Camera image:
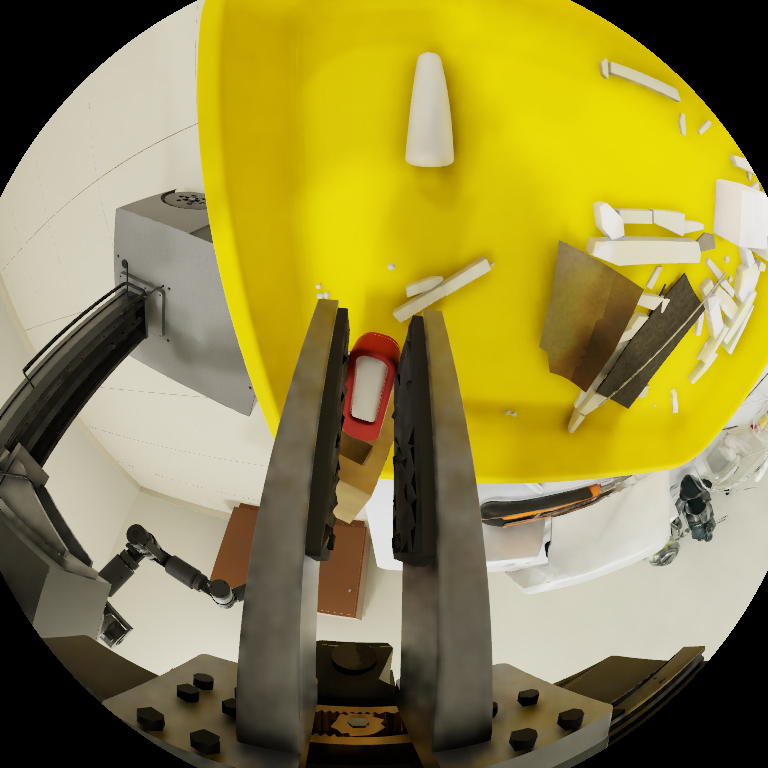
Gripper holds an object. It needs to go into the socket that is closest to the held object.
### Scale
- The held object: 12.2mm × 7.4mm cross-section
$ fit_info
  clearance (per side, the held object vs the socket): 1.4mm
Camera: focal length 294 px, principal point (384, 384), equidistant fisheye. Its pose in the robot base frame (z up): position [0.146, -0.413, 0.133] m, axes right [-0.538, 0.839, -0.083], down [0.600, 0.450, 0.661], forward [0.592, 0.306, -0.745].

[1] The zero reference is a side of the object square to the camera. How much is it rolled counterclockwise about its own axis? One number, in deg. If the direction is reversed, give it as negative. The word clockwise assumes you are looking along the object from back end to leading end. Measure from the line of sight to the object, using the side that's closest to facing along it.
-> -8
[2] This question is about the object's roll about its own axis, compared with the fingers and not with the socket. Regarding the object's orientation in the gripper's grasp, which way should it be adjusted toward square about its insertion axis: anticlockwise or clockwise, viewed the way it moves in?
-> Anticlockwise
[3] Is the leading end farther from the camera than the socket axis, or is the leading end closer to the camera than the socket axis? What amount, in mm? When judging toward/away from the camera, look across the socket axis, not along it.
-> Closer, 1.9 mm
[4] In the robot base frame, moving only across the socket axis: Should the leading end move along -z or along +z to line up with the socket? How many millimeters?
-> -z, 2.0 mm
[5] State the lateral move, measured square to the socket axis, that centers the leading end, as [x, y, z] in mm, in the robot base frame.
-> [0.0, -0.1, -2.0]
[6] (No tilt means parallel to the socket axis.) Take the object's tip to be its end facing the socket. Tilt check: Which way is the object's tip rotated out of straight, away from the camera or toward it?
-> The tip is rotated 8° away from the camera.
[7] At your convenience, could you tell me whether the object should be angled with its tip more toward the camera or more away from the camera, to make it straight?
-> Toward
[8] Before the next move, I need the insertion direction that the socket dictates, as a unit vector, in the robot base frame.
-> [0.98, 0.22, 0.00]
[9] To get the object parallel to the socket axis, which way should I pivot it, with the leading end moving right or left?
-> Left
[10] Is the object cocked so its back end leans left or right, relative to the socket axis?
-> Left
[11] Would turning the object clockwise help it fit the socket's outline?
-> Yes.
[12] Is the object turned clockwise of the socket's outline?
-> No.
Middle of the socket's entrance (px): (351, 447)
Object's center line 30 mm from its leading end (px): (373, 367)
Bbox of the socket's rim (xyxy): [327, 428, 374, 467]
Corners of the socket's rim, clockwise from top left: (339, 428), (374, 446), (365, 467), (327, 448)
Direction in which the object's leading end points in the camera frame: [-0.16, 0.65, 0.74]
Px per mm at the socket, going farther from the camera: 2.2
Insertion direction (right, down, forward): [-0.34, 0.68, 0.65]
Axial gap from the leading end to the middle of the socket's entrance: 13.6 mm
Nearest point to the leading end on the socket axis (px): (362, 426)
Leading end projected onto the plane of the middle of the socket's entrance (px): (351, 452)
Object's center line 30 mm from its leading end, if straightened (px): (394, 364)
